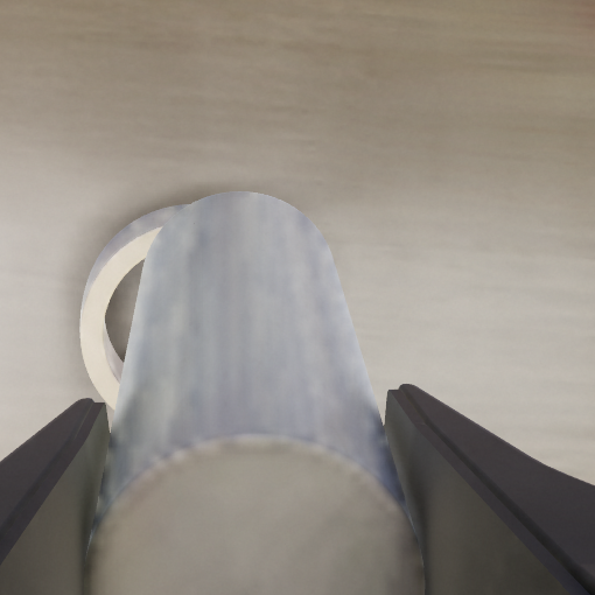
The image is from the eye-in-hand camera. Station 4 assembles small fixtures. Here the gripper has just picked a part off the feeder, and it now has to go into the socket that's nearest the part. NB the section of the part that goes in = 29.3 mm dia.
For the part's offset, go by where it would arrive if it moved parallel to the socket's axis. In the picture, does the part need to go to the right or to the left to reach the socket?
It needs to go to the left.
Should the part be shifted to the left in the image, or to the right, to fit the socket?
It should be shifted to the left.
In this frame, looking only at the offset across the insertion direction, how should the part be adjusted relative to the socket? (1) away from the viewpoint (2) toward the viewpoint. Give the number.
1
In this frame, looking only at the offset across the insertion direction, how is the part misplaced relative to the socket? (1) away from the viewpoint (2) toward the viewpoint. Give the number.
2
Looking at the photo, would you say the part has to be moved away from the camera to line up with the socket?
Yes
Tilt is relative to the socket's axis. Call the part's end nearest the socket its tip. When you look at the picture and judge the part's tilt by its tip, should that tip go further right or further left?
The tip should go further left.
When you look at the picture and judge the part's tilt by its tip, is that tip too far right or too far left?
The tip is too far right.
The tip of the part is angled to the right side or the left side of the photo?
It is angled to the right side.
